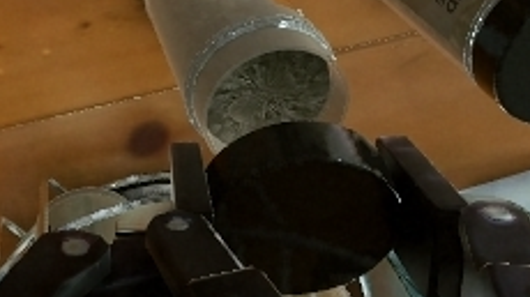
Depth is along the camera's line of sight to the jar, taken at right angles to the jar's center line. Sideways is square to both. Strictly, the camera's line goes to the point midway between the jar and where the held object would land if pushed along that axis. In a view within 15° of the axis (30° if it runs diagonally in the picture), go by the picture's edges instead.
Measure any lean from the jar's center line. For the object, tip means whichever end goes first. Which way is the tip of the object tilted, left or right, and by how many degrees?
Right, 10 degrees

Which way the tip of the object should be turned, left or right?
It should be turned to the left.

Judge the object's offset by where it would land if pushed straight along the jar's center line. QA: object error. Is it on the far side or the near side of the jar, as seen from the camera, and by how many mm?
Far side, 2 mm

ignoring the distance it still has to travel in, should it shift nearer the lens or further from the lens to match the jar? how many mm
nearer the lens, 2 mm

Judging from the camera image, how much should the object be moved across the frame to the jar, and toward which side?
7 mm toward the right
